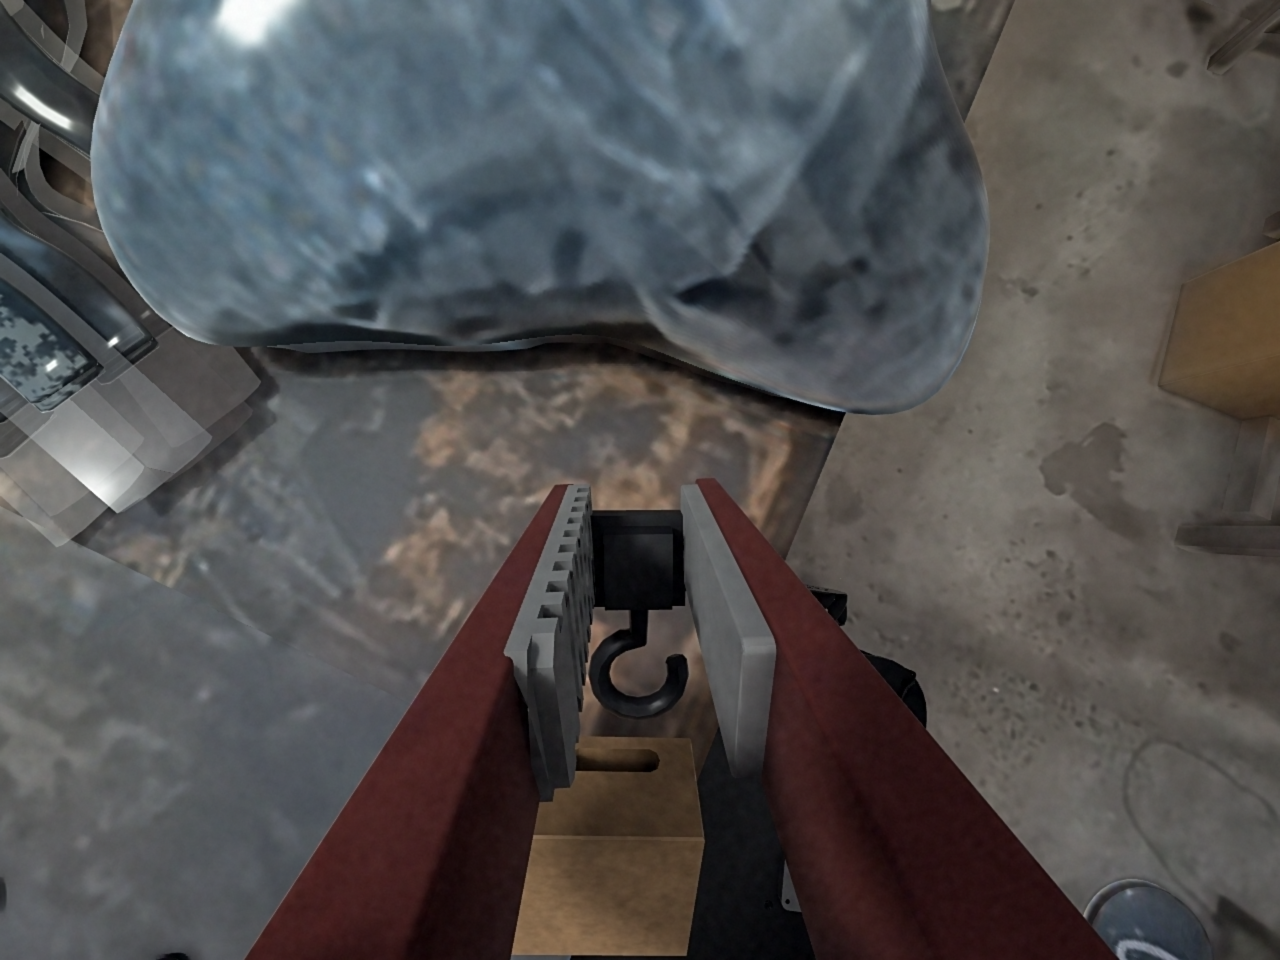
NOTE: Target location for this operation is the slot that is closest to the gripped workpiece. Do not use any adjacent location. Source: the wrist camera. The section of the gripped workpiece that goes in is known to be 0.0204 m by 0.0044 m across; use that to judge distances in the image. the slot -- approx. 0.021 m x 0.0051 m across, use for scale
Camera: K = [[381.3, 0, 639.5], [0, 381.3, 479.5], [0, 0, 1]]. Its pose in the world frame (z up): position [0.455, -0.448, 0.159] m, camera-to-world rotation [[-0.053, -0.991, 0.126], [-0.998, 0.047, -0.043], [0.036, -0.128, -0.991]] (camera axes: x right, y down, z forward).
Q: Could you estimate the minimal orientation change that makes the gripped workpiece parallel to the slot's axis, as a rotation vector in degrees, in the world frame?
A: [0, -10, -2]
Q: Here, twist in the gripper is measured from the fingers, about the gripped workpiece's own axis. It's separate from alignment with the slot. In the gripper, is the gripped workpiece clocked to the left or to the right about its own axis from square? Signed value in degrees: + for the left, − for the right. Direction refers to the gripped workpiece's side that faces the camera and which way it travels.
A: 1
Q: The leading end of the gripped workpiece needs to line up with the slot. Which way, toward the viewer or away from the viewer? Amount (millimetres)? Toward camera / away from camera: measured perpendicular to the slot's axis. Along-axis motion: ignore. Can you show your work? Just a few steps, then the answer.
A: Leading end at (638, 717), slot at (613, 759)
Gap along the axis ≈ 17.3 mm
Pushed straight in, it lands at (635, 774)
Its miss has a component of 13.7 px toward the viewer
Scale that way ≈ 4.68 px/mm
Offset = 13.7 / 4.68 = 2.9 mm
So: 2.9 mm away
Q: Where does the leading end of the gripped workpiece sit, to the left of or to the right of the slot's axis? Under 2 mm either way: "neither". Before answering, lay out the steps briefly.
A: Leading end at (638, 717), slot at (613, 759)
Gap along the axis ≈ 17.3 mm
Pushed straight in, it lands at (635, 774)
Its miss has a component of 22.2 px to the right
Scale that way ≈ 4.45 px/mm
Offset = 22.2 / 4.45 = 5.0 mm
So: Right
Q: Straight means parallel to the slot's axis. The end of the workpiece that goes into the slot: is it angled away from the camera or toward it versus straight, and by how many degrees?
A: Toward the camera, 10°
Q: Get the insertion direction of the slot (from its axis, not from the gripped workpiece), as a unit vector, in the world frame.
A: [-0.88, 0.07, -0.46]
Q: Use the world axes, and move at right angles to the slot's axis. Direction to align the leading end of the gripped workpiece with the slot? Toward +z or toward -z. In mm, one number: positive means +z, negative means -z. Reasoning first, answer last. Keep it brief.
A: Move to the right ≈ -5.0 mm, along [-0.09, -1.00, 0.02]
Move away from the viewer ≈ 2.9 mm, along [0.46, -0.06, -0.89]
z: -5.0 × 0.02 + 2.9 × -0.89 = -2.7 mm
So: -2.7
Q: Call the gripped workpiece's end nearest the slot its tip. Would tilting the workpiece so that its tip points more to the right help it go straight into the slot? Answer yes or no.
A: no
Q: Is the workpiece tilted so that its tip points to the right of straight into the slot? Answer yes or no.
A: yes
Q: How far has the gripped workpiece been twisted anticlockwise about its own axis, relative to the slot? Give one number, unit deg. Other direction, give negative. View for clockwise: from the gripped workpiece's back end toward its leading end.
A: 0
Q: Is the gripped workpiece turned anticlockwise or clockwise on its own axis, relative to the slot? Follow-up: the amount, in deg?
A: 0°
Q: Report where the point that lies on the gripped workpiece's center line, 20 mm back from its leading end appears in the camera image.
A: (638, 628)
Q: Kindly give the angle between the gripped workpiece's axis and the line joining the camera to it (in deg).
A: 48
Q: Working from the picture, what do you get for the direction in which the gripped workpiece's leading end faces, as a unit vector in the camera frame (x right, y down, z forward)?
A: [0.00, 0.99, 0.17]
